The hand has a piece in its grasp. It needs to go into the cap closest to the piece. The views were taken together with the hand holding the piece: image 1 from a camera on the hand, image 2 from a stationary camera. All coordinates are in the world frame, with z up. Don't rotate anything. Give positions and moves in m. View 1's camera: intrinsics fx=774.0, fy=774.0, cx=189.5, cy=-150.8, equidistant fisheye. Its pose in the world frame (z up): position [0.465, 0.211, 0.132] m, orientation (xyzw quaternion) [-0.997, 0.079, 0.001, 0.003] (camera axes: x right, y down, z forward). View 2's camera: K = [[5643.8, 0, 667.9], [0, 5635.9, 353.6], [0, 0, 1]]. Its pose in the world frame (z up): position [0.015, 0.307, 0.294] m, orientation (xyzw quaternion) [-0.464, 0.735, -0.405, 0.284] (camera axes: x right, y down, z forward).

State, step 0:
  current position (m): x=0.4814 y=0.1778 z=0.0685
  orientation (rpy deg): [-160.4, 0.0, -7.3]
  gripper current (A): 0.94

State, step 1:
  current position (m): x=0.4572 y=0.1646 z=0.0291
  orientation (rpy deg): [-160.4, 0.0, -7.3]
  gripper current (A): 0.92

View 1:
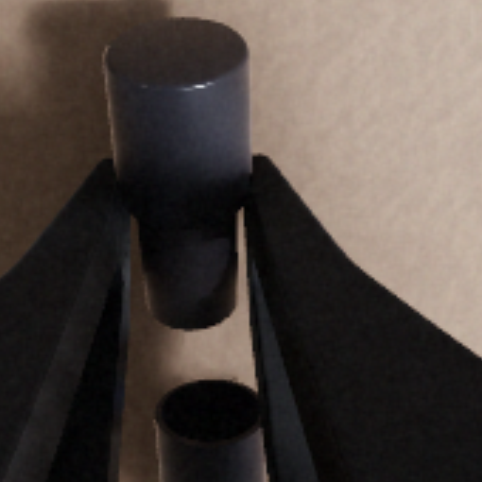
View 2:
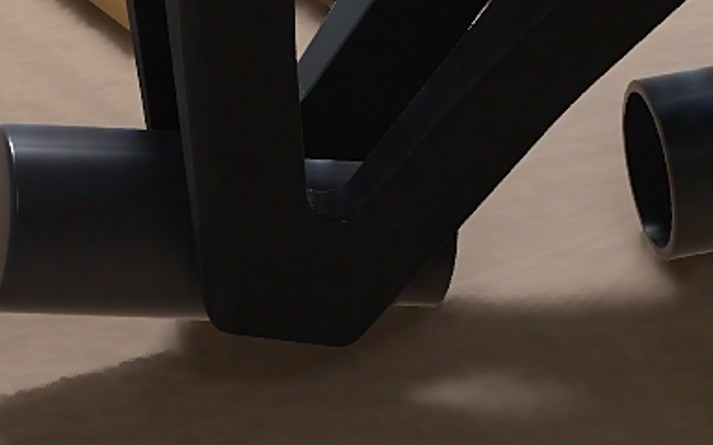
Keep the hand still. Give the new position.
x=0.4572 y=0.1646 z=0.0291

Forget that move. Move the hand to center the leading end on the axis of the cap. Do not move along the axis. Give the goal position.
x=0.4592 y=0.1644 z=0.0307

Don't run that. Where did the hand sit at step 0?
x=0.4814 y=0.1778 z=0.0685
